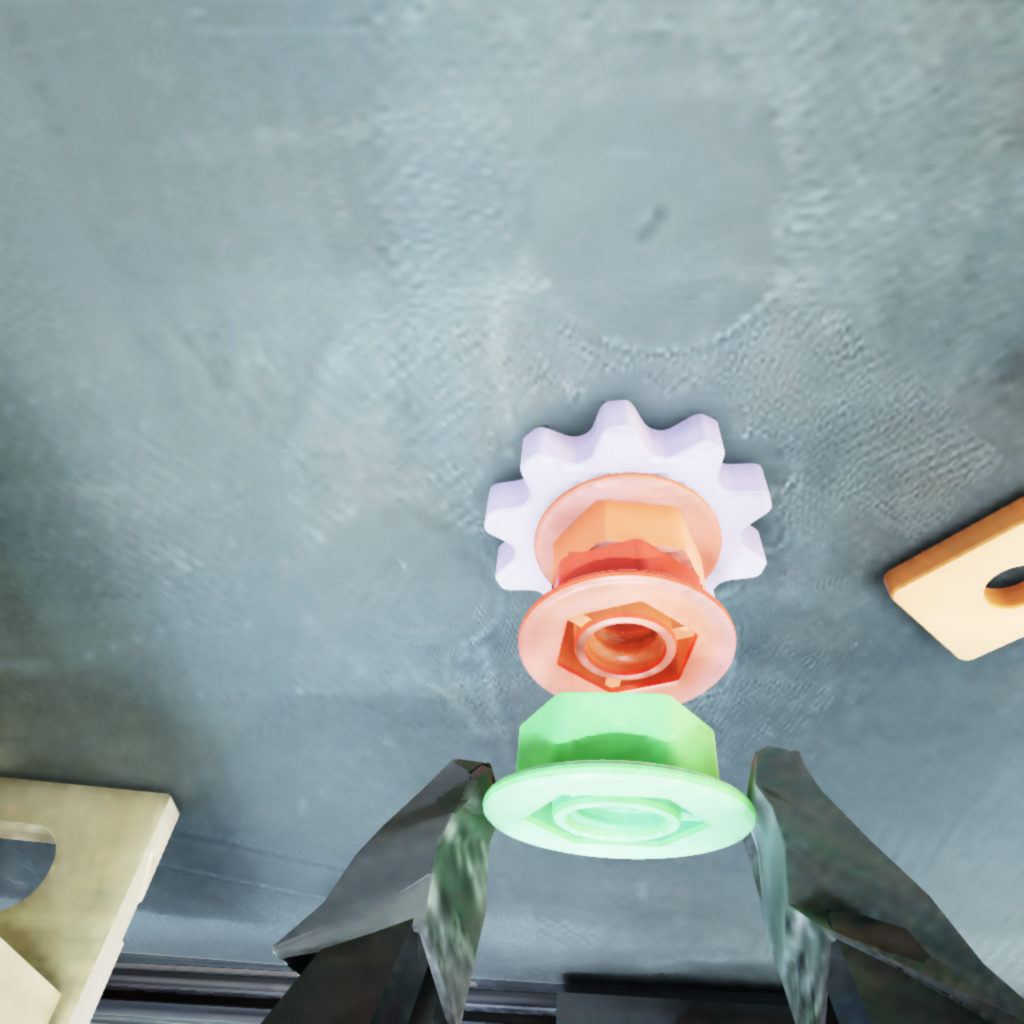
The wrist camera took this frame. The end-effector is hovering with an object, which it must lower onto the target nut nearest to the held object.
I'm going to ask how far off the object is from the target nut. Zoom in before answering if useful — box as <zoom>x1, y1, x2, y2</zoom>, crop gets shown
<zoom>350, 380, 870, 900</zoom>
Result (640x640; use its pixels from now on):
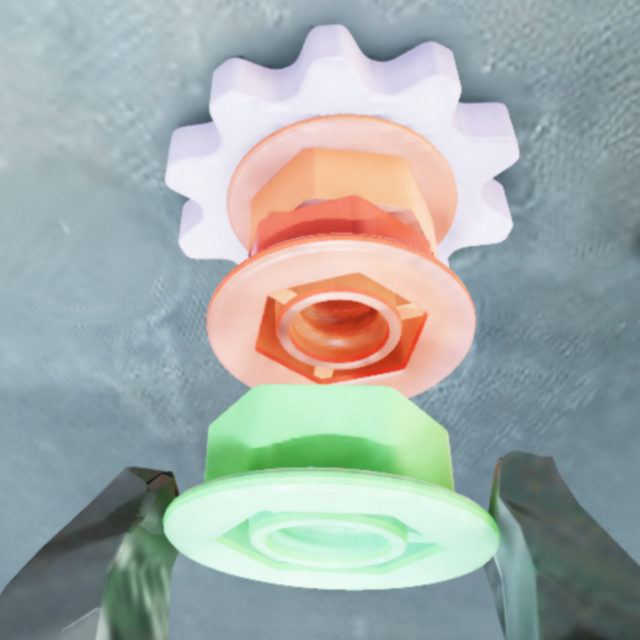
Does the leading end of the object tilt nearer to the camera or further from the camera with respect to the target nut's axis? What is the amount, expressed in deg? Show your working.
If it were straight, the object would be seen about 57° from end-on
It's seen about 67° from end-on
Its rear end leans 67 - 57 = 10° further from the camera, so its leading end points nearer to the camera
Final answer: Nearer, 10 degrees
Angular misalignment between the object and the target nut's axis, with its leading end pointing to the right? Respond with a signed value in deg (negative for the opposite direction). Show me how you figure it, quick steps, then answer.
Leading end at x=326, y=430
10 mm back along its center line: x=327, y=521
If it were straight, that would be at x=329, y=513
The difference has a component of 2.5 px to the left
At about 9.6 px/mm, that's 2.5 / 9.6 = 0.3 mm
Its rear end leans asin(0.3 / 10) = 2° that way, so its leading end points to the right
Final answer: +2
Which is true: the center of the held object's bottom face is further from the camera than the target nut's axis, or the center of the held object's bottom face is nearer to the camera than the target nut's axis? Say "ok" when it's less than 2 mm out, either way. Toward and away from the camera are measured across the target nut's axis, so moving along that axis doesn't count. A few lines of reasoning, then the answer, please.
Leading end at x=326, y=430, target nut at x=339, y=336
Gap along the axis ≈ 17.3 mm
Pushed straight on, it lands at x=321, y=310
Its miss has a component of 25.8 px nearer to the camera
Scale that way ≈ 4.99 px/mm
Offset = 25.8 / 4.99 = 5.2 mm
Final answer: Nearer
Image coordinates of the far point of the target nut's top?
x=342, y=413
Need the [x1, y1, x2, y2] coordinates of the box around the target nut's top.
[207, 243, 476, 413]
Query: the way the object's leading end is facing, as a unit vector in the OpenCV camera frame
[0.08, -0.78, 0.63]
